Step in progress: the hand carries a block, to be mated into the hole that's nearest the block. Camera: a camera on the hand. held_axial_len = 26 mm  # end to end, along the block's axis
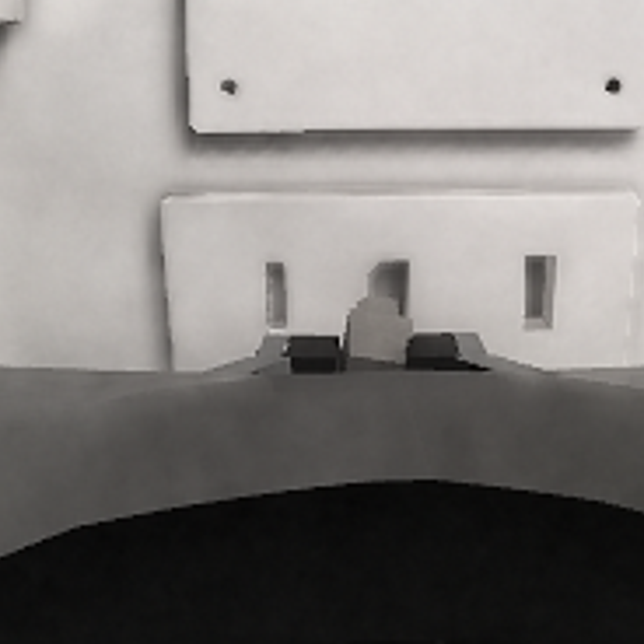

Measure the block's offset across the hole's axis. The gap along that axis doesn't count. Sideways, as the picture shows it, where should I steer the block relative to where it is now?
Further right
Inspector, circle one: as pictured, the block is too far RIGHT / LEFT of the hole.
Left
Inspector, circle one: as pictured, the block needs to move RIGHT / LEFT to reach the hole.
Right
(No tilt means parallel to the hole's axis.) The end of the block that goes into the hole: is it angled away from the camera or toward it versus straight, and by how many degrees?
Toward the camera, 12°
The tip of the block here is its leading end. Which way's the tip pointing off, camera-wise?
Toward the camera.
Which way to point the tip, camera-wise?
Away from the camera.
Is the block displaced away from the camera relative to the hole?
No
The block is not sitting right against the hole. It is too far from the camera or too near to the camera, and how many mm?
Too near to the camera, by 1.6 mm.
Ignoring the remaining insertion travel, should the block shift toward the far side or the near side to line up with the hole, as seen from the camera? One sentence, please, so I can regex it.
It should shift toward the far side.
